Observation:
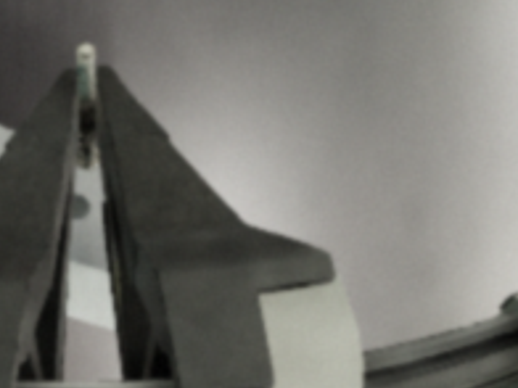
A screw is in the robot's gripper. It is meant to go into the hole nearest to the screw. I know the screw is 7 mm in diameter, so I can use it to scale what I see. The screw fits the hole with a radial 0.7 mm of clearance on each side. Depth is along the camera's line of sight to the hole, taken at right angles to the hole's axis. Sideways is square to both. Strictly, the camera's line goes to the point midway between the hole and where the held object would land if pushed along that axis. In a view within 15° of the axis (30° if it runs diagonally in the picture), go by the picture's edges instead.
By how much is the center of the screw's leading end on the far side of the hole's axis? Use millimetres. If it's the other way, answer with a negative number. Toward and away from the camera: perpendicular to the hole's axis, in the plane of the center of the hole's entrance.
4

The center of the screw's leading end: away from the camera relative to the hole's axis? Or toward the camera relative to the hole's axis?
away

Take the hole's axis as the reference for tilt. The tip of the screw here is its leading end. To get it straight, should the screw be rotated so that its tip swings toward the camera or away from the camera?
Toward the camera

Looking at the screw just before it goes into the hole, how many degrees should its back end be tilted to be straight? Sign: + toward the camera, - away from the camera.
-7°

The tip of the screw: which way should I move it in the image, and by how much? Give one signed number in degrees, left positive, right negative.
14°

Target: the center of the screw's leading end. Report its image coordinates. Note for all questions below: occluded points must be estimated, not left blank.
(88, 162)

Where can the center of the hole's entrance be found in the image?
(76, 206)

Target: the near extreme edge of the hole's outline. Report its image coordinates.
(70, 217)

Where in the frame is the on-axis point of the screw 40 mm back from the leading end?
(86, 57)

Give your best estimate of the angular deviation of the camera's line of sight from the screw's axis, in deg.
34°

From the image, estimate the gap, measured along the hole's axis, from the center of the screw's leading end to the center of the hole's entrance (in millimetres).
15 mm

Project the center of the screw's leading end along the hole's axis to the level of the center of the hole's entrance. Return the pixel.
(73, 192)
